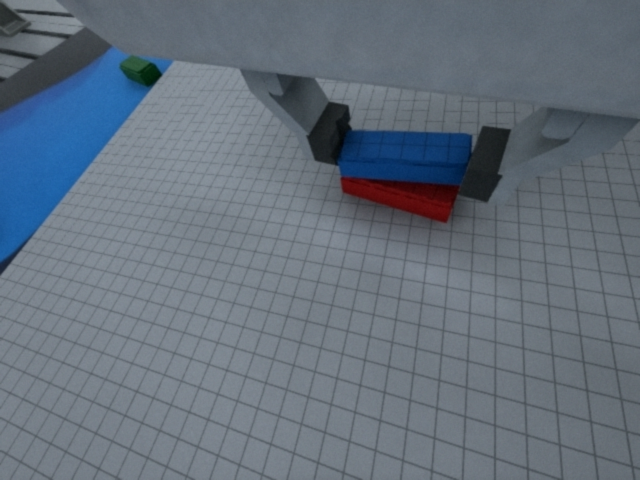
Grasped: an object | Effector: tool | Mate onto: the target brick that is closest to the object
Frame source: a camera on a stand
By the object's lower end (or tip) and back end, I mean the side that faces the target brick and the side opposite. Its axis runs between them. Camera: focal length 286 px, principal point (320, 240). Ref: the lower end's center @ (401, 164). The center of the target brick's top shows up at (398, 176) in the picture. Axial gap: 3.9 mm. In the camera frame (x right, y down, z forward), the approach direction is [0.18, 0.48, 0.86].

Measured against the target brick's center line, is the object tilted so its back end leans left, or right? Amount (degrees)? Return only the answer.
1 degree left

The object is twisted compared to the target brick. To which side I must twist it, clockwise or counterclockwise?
Clockwise

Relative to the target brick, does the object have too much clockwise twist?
No.

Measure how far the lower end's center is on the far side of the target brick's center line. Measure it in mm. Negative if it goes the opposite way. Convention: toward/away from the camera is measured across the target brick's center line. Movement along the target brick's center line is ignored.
+3

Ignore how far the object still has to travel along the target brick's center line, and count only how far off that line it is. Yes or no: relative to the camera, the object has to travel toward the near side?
Yes

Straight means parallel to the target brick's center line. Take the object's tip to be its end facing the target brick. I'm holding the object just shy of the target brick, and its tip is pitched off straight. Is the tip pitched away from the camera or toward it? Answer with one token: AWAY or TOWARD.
AWAY

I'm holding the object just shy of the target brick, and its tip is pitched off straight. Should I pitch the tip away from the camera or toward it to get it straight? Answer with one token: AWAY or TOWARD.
TOWARD

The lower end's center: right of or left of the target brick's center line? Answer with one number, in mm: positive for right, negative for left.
+1

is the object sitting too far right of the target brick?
yes

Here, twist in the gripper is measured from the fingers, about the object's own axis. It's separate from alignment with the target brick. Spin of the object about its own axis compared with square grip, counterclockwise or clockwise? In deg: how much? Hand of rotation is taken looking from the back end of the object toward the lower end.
12 degrees counterclockwise

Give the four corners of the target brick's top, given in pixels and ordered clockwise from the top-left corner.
(355, 152), (461, 177), (450, 205), (341, 175)

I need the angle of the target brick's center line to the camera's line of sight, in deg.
41

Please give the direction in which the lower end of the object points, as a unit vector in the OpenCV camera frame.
[0.21, 0.41, 0.89]

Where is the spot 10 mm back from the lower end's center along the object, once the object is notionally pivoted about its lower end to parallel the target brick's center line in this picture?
(403, 146)

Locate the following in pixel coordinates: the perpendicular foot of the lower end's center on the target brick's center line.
(399, 169)

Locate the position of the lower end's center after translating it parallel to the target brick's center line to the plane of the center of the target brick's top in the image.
(400, 171)
